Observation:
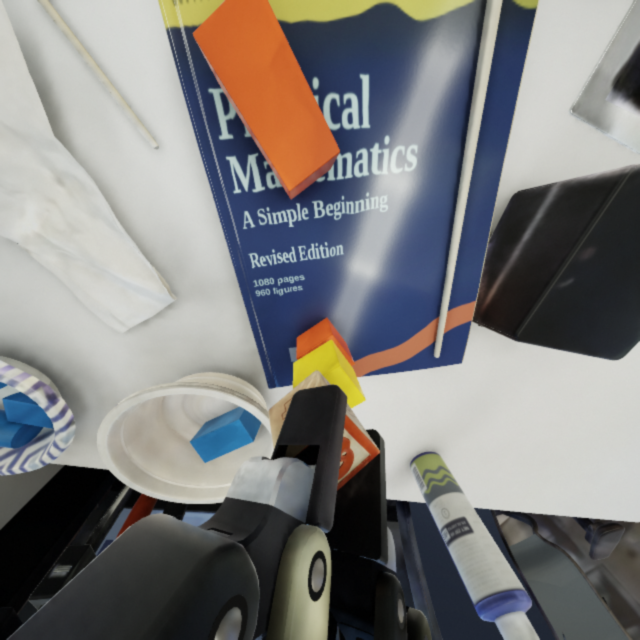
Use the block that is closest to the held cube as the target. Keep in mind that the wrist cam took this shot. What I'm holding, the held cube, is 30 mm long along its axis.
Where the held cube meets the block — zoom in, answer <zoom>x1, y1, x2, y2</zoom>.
<zoom>230, 300, 420, 490</zoom>
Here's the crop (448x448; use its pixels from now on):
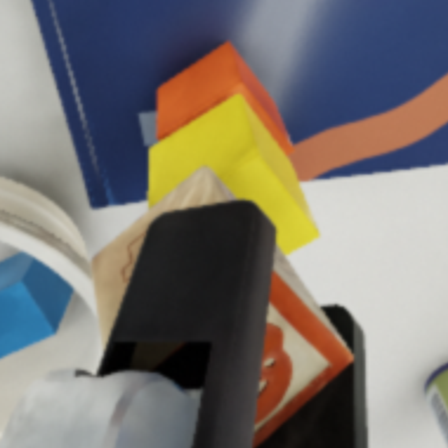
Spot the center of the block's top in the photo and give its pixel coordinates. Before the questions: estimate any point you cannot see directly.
(236, 231)
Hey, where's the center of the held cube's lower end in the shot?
(188, 250)
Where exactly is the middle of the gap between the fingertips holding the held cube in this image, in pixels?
(263, 269)
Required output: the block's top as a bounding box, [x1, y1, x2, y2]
[145, 156, 323, 297]
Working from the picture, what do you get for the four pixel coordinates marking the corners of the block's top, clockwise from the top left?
(145, 224), (260, 156), (323, 238), (216, 297)
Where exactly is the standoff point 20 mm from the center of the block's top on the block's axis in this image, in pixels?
(251, 307)
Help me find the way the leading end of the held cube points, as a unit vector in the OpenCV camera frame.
[-0.32, -0.29, 0.90]
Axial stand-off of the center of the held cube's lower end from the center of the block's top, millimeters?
9.2 mm
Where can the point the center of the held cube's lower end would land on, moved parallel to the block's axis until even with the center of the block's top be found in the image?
(186, 219)
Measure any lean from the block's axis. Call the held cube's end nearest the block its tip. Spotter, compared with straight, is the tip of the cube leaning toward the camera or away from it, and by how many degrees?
Away from the camera, 3.7°
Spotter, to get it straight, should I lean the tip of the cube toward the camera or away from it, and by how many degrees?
Toward the camera, 3.7°
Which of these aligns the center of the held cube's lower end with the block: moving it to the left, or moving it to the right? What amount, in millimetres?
right, 11.1 mm
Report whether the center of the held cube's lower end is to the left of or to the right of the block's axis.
left
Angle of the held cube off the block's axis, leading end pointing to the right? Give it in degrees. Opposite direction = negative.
-14.0
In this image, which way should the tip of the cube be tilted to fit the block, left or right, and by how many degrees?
Right, 14.0 degrees
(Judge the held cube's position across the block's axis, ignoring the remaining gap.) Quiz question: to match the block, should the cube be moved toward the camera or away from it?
Away from it
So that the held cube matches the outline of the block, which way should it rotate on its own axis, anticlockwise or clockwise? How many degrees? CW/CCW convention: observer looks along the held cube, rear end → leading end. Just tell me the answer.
clockwise, 0.9 degrees
